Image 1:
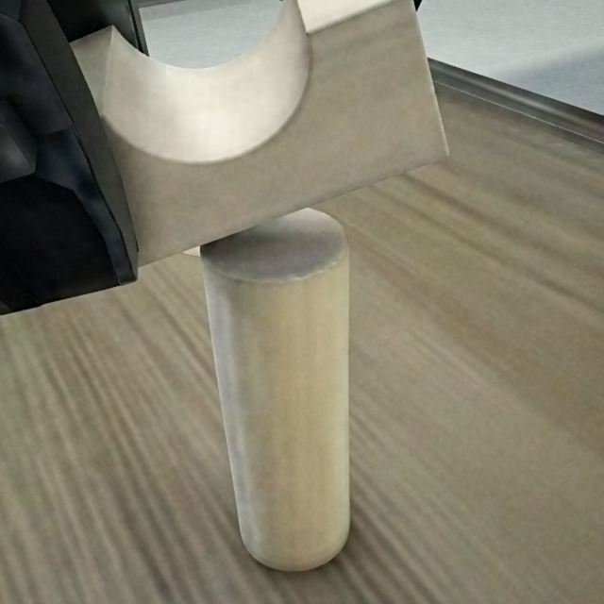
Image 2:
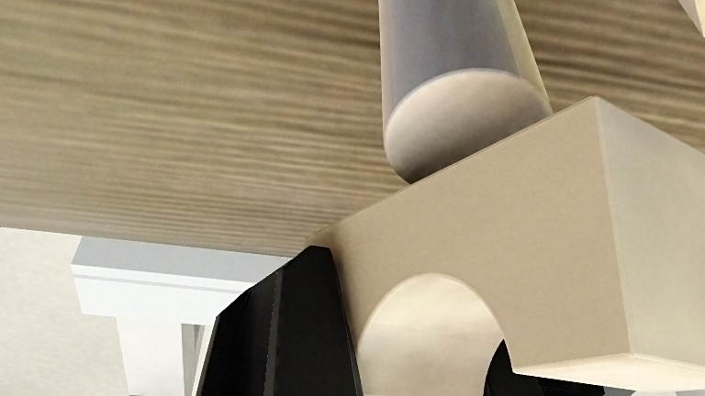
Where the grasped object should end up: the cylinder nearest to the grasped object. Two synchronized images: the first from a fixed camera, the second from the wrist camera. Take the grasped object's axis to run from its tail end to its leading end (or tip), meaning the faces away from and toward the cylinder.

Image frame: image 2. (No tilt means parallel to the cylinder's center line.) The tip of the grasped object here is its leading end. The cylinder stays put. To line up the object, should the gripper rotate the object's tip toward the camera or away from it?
Rotate the tip 21.1° away from the camera.
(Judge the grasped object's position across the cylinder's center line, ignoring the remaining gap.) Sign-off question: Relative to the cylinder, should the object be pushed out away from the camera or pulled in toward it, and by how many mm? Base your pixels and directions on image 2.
In toward the camera, 0.6 mm
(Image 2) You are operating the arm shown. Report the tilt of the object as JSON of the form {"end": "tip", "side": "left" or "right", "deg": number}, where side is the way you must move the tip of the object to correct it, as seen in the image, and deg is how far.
{"end": "tip", "side": "left", "deg": 5.8}
